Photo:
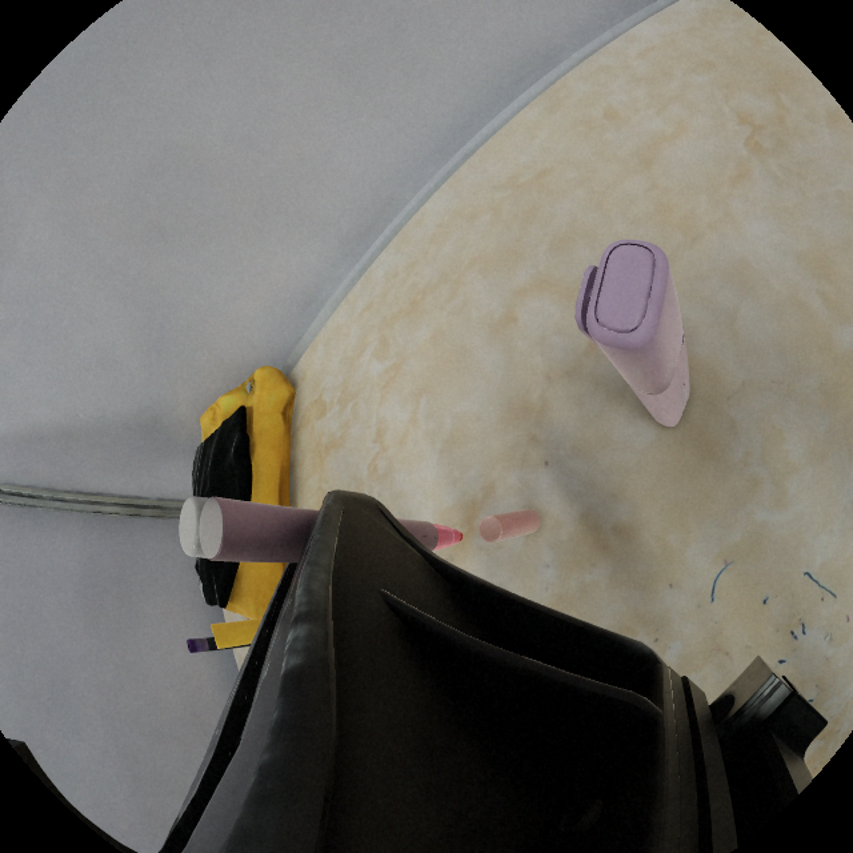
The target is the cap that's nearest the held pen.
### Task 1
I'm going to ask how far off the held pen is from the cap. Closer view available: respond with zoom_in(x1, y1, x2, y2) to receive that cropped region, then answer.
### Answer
zoom_in(390, 480, 550, 640)
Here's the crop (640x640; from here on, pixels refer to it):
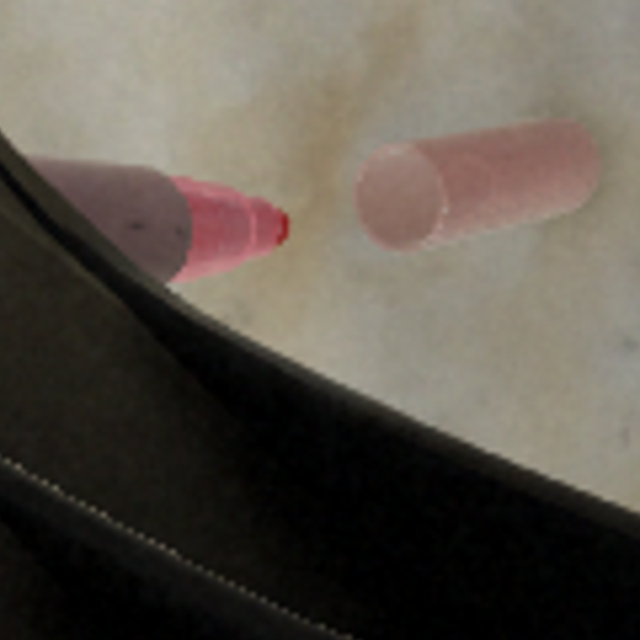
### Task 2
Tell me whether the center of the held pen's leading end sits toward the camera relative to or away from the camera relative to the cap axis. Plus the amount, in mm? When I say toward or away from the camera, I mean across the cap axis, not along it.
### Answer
Toward, 1 mm
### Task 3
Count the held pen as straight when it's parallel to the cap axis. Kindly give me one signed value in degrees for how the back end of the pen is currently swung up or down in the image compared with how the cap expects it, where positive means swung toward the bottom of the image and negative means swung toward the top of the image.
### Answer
-4°
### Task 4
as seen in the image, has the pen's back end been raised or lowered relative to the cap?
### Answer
it's been raised.
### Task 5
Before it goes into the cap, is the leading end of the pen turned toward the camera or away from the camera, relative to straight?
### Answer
away
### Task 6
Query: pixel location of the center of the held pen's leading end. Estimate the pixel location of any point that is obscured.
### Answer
[280, 226]
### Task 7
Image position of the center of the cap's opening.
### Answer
[398, 198]
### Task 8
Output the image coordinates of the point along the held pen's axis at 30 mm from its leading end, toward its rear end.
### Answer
[111, 231]
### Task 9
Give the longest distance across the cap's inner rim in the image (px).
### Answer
96 px
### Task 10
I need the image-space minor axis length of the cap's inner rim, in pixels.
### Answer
81 px
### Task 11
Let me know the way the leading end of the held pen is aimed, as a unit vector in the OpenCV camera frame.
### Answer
[0.54, 0.24, 0.81]
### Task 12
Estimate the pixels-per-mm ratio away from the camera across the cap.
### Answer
7.6
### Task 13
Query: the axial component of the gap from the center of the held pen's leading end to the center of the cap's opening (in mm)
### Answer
23 mm
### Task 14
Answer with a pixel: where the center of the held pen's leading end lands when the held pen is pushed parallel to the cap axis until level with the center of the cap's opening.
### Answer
[403, 201]
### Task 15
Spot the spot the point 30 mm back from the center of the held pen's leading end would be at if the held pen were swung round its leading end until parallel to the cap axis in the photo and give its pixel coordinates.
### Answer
[64, 265]
